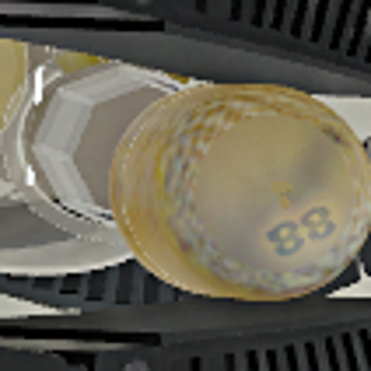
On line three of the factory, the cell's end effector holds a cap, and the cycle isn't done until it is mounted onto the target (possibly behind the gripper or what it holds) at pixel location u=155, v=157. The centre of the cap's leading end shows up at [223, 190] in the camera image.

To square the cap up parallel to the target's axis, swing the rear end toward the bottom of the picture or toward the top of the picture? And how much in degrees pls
7° down

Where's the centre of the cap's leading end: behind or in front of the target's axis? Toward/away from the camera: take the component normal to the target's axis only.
Behind
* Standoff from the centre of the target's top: 0.0175 m
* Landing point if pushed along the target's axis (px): [175, 174]
